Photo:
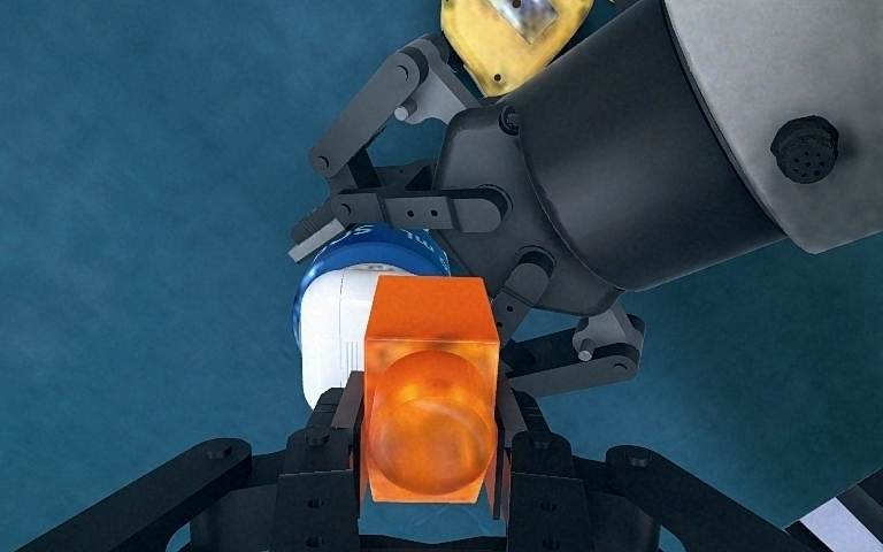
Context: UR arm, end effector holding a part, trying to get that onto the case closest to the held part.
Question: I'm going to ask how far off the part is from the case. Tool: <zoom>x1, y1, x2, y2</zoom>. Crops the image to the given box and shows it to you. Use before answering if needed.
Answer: <zoom>260, 142, 670, 552</zoom>
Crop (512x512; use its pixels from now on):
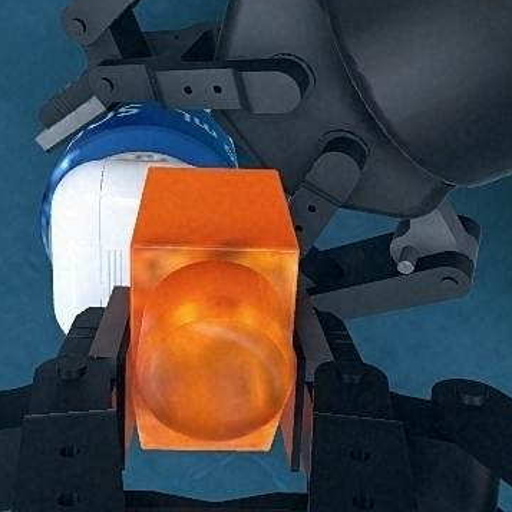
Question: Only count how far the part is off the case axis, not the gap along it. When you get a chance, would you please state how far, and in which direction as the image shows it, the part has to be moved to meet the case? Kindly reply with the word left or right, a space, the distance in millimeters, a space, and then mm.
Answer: left 19 mm
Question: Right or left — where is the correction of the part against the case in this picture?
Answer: Left
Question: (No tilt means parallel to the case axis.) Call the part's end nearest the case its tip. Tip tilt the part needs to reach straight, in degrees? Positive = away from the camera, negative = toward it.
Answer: +2°
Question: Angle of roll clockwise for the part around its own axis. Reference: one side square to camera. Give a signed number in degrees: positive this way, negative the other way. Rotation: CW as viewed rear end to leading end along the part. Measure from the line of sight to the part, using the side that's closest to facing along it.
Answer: 2
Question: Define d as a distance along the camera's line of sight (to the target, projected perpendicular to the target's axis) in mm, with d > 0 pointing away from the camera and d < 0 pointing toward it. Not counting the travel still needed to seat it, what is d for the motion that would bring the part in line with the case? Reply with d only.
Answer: 5
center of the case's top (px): x=134, y=275
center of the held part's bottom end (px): x=209, y=287
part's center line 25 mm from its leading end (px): x=209, y=347
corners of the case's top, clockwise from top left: x=66, y=197, x=203, y=202, x=198, y=347, x=69, y=344
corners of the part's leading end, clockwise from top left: x=148, y=165, x=278, y=169, x=263, y=396, x=147, y=394
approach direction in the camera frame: [-0.02, -0.30, 0.95]
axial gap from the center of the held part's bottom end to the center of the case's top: 12 mm
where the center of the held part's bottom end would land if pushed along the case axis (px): x=209, y=266
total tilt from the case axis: 2 degrees
